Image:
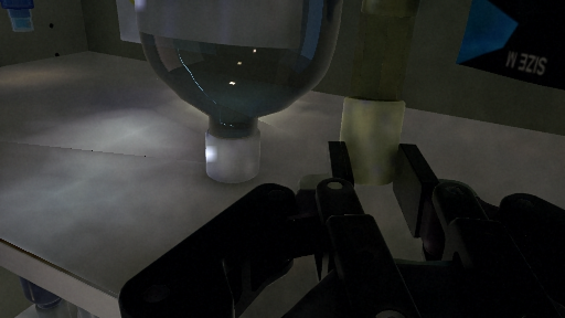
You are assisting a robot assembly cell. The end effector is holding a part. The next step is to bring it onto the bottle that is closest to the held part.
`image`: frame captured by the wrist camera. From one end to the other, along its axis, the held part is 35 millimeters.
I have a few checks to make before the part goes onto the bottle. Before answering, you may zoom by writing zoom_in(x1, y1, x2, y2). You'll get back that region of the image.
zoom_in(280, 50, 430, 200)
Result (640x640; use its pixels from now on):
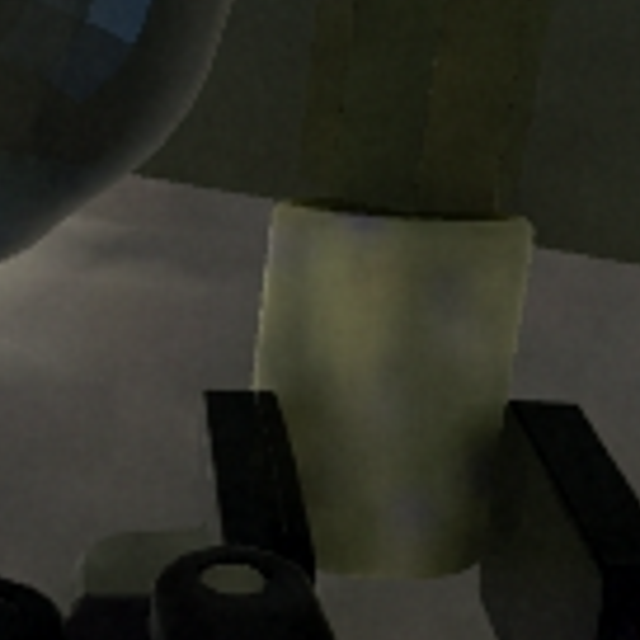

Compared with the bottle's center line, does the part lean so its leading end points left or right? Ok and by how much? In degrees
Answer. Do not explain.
left, 2°

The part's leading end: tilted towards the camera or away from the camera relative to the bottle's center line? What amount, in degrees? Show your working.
Leading end at [402, 208]
30 mm back along its center line: [370, 505]
If it were straight, that would be at [360, 484]
The difference has a component of 24.2 px towards the camera
At about 4.14 px/mm, that's 24.2 / 4.14 = 5.8 mm
Its back end leans asin(5.8 / 30) = 11° that way, so its leading end points away from the camera
=> away, 11°

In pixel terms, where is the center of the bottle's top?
[406, 182]

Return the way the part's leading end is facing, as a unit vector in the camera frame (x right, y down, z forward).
[0.05, -0.97, -0.24]

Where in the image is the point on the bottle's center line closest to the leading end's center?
[402, 209]

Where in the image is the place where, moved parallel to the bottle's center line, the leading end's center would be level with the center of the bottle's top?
[406, 181]
